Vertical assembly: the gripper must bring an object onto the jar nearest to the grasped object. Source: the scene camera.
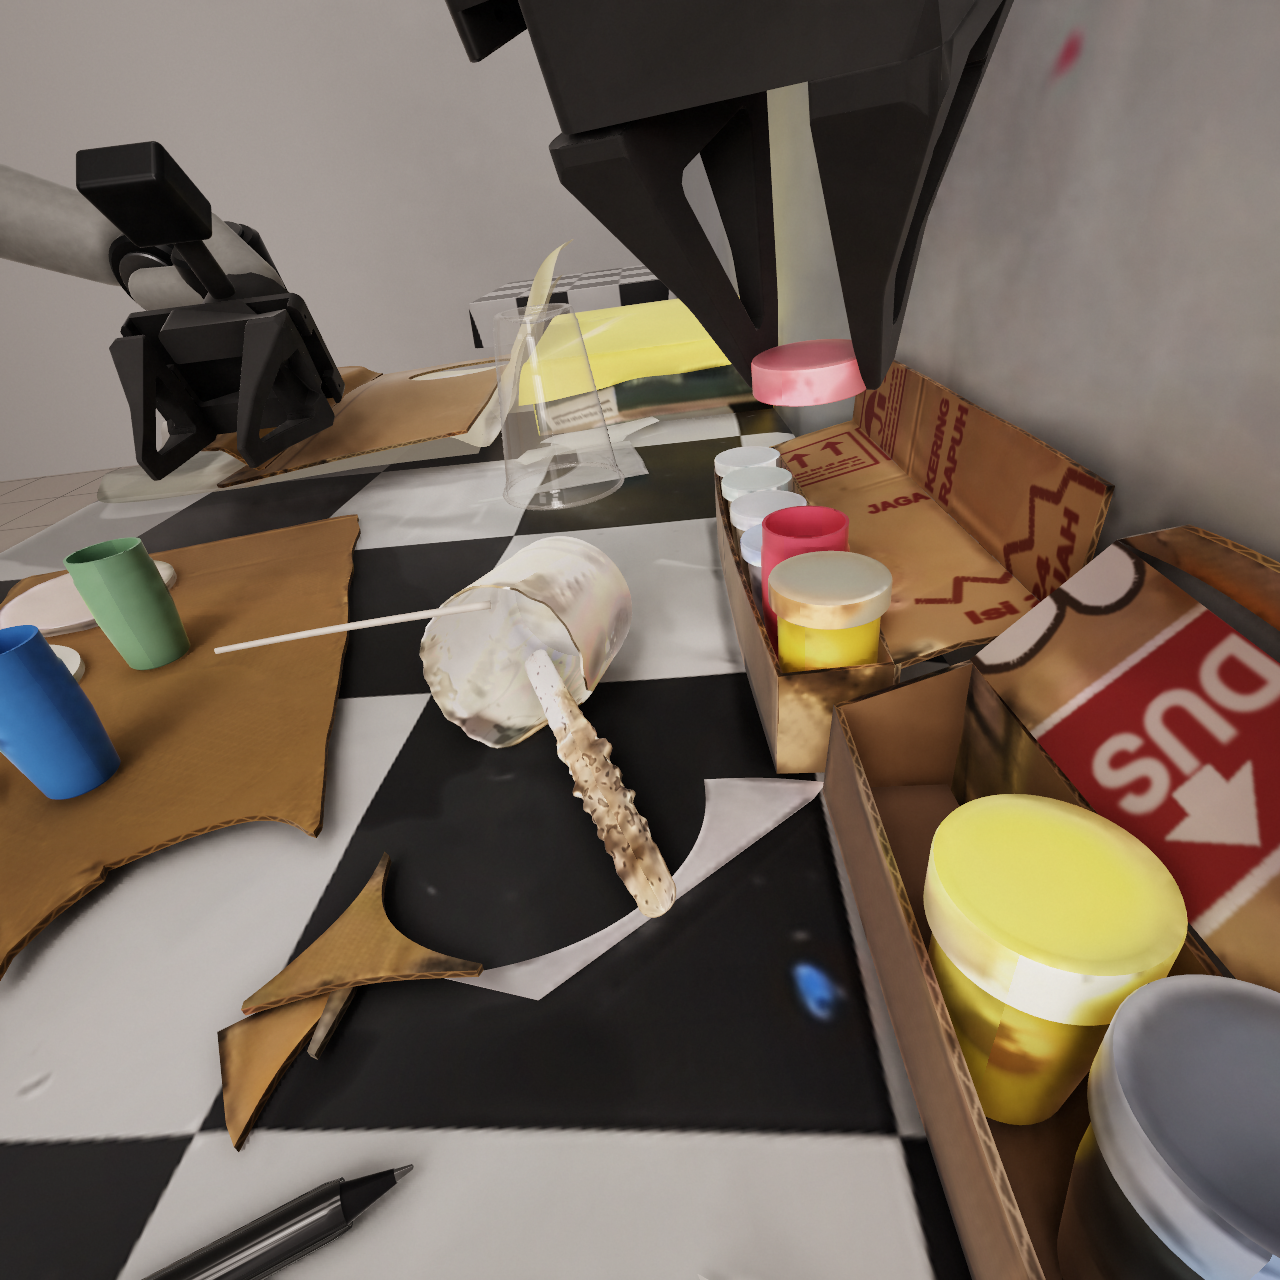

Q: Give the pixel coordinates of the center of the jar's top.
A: [804, 521]
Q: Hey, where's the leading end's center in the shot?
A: [810, 388]
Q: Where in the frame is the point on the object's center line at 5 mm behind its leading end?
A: [810, 368]
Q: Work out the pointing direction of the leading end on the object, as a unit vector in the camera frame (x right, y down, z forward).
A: [0.15, 0.81, 0.56]
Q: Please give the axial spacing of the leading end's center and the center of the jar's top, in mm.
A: 37.2 mm
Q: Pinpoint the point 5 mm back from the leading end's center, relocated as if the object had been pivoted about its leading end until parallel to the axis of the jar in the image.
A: [810, 368]
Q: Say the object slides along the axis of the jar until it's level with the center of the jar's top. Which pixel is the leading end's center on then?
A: [808, 518]
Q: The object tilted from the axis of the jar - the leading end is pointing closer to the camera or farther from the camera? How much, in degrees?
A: Farther, 3°
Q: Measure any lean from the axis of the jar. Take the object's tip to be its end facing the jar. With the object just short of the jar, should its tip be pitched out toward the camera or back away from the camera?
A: Out toward the camera
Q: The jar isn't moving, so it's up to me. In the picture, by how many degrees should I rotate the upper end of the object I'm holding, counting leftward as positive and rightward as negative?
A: -2°
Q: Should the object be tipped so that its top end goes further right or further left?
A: right
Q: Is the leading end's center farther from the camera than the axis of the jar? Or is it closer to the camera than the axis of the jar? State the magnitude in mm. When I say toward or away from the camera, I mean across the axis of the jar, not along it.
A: Farther, 2.1 mm
